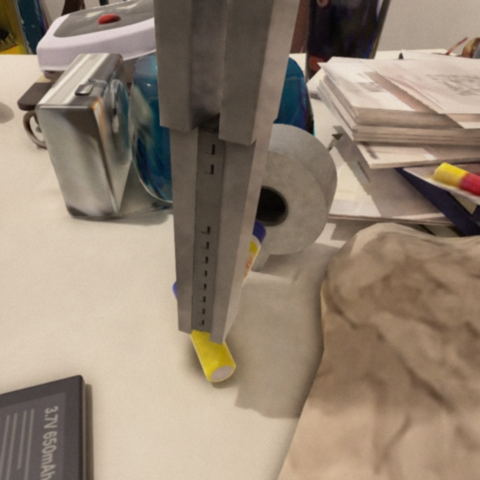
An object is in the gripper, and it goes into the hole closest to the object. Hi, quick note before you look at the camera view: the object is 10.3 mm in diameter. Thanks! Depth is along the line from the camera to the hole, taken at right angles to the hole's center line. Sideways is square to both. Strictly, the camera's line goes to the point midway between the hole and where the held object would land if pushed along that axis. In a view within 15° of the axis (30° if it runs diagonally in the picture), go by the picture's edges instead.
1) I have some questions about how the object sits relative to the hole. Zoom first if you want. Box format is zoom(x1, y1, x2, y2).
zoom(220, 160, 320, 260)
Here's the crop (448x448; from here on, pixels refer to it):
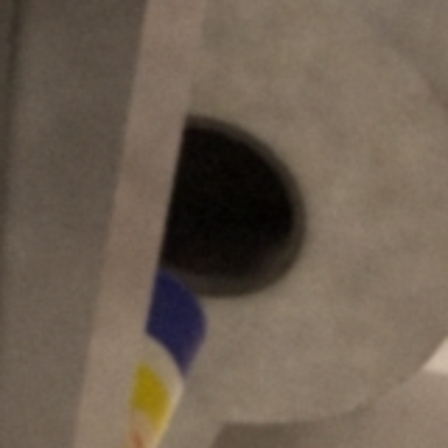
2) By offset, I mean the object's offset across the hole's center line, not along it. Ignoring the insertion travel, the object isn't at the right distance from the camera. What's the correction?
Bring it closer to the camera.
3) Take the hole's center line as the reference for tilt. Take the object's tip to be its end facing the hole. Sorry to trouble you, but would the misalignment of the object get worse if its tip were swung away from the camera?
No
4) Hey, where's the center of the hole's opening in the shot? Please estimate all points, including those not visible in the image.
(201, 209)
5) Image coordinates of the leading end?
(155, 297)
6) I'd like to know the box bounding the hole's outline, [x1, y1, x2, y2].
[112, 127, 292, 287]
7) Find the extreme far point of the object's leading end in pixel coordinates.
(136, 331)
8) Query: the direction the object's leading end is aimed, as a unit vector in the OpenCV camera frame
[0.35, -0.66, 0.67]
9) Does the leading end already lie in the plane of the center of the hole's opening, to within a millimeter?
no
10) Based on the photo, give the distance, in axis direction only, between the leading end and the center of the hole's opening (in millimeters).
10.9 mm
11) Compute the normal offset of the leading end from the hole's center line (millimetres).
2.0 mm
